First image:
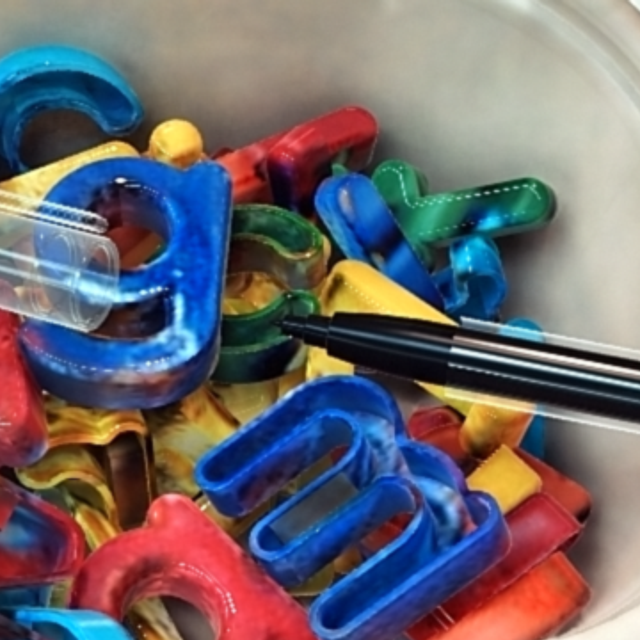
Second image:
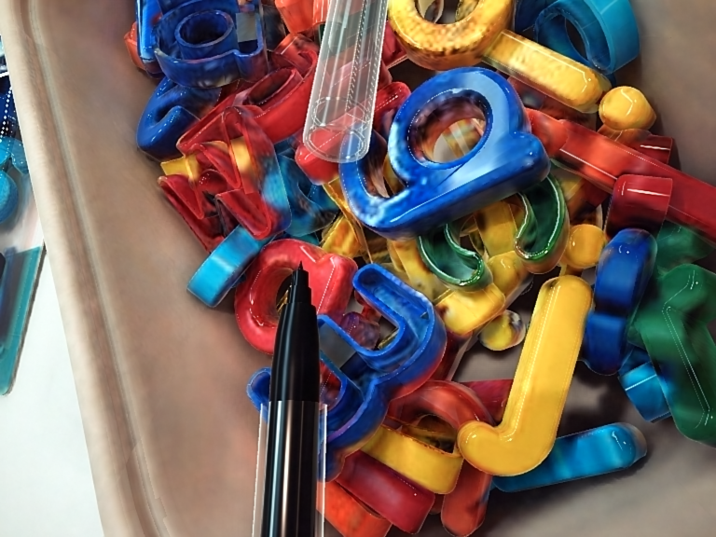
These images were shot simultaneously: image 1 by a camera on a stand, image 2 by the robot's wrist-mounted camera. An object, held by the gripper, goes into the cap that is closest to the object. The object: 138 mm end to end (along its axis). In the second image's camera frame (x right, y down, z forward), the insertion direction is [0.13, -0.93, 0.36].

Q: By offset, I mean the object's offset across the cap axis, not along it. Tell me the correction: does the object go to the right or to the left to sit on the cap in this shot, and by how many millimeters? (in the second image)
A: To the right, 2.1 millimeters
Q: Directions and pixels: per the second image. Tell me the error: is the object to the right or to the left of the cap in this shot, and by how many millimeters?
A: To the left, 2.1 millimeters
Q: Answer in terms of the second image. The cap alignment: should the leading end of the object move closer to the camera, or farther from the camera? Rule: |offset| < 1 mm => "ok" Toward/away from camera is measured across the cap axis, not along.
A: Farther
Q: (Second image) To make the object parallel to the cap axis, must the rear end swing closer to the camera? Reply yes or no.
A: No
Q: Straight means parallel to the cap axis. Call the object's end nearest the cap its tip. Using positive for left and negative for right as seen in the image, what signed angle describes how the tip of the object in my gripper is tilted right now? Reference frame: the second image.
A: 7°
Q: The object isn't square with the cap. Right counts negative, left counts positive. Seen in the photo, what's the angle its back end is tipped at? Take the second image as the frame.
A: -7°
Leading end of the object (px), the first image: (266, 321)
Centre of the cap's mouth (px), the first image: (98, 285)
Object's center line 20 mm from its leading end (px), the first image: (456, 357)
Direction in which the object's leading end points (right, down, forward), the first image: [-0.97, -0.20, 0.13]
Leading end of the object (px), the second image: (301, 259)
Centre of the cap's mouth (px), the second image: (335, 145)
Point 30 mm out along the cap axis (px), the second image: (304, 332)
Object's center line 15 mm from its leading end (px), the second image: (296, 367)
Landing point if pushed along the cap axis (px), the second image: (322, 136)
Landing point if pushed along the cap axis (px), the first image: (90, 275)
